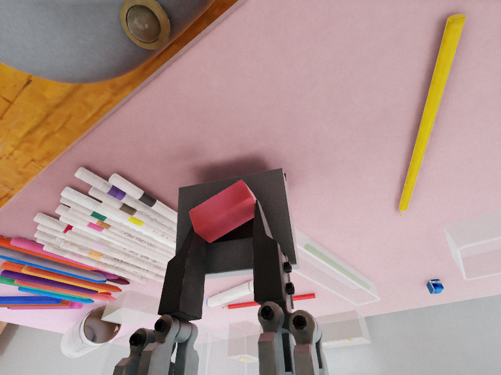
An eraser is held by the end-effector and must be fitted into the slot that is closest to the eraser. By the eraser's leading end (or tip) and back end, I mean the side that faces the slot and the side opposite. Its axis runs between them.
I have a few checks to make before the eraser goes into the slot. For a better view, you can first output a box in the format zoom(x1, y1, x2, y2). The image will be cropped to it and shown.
zoom(170, 150, 300, 280)
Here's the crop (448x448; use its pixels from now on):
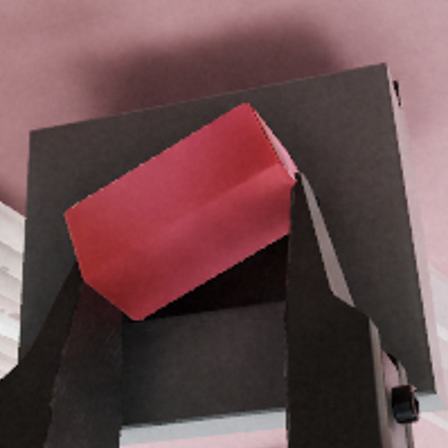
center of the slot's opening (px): (211, 258)
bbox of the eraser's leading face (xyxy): [115, 153, 322, 324]
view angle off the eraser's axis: 36°
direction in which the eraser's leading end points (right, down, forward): [0.37, 0.50, 0.78]
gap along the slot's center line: 6.7 mm
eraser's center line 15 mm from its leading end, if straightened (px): (187, 212)
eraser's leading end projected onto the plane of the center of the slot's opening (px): (225, 247)
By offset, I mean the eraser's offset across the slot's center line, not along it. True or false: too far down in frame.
False
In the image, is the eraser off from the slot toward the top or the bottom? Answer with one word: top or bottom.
top
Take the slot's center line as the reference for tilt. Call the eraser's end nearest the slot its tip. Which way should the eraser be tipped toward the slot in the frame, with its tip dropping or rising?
rising
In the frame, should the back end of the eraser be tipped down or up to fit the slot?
down
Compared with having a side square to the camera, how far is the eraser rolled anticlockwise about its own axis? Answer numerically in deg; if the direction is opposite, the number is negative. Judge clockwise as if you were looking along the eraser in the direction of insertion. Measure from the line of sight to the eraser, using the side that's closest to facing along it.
-19
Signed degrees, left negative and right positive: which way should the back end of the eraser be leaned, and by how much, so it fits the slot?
+7°
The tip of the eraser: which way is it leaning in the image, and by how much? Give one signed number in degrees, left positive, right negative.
-7°
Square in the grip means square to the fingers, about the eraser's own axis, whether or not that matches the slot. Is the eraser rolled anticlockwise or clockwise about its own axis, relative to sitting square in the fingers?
anticlockwise
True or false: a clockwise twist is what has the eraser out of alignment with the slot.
False
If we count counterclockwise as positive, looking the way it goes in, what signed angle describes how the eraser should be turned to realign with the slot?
-22°
